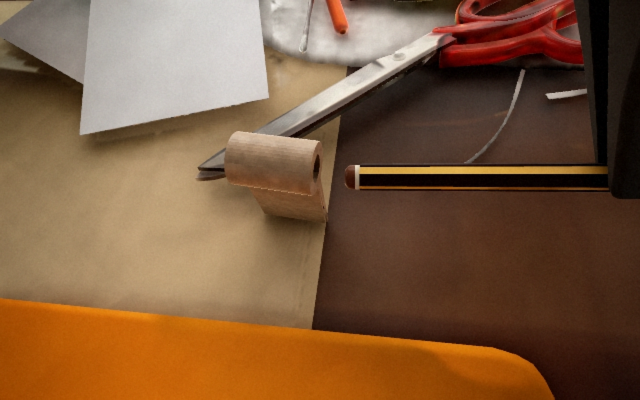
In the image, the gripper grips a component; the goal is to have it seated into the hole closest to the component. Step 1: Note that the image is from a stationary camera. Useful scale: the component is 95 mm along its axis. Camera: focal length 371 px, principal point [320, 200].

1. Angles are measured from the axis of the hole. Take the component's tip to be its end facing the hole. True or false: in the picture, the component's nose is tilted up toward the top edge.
False
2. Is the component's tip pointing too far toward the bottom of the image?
Yes
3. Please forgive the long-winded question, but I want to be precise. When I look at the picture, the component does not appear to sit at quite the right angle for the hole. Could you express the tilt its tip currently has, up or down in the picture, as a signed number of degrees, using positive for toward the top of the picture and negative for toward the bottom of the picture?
-8°
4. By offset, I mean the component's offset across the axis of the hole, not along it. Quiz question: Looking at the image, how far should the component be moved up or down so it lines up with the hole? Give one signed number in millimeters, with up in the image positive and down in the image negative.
+1.3 mm
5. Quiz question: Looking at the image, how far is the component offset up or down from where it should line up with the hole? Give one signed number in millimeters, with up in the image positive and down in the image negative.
-1.3 mm
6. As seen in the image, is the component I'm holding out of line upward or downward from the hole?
downward
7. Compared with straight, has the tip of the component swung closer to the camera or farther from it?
closer
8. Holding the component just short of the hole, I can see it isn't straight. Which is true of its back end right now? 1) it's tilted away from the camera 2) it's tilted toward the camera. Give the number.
1
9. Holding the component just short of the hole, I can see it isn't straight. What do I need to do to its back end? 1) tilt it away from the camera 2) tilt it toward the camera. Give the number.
2
